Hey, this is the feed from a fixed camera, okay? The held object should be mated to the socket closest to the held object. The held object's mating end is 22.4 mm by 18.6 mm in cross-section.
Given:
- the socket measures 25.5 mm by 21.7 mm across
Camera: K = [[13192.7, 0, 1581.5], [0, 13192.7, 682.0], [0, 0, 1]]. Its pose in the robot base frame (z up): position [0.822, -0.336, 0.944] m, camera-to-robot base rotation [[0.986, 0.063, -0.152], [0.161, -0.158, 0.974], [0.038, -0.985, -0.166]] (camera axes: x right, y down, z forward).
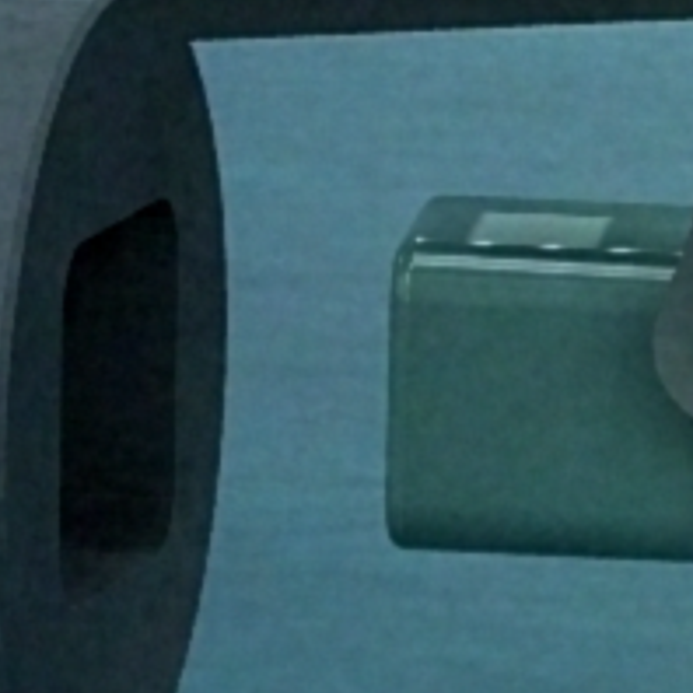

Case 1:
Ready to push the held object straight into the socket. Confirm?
No. Tilt the held object's rear end 8° nearer to the camera, pivoting on its leading end. Shift the held object 2.9 mm toward the bottom of the picture and 1.5 mm nearer to the camera. Then guide it straight in.
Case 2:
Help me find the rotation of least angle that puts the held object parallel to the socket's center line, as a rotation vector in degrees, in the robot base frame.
[0, 0, -8]
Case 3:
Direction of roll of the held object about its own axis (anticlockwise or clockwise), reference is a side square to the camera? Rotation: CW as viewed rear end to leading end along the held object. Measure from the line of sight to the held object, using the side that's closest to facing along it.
anticlockwise
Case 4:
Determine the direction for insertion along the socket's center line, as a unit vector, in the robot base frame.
[-1.00, 0.00, 0.00]
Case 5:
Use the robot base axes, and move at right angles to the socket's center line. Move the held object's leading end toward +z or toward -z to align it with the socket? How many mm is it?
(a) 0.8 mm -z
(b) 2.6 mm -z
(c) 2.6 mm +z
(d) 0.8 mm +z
b
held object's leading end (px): x=404, y=369
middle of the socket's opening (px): x=119, y=400
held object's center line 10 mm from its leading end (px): x=573, y=377
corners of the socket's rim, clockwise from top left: x=62, y=252, x=178, y=188, x=174, y=543, x=58, y=619
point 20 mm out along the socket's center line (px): x=448, y=421
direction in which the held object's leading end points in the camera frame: [-1.00, -0.05, 0.01]
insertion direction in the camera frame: [-0.99, -0.06, 0.15]
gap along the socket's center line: 16.8 mm
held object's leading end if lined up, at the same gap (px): x=395, y=417
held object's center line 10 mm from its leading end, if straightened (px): x=569, y=379
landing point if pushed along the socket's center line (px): x=128, y=352
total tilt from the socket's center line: 8°
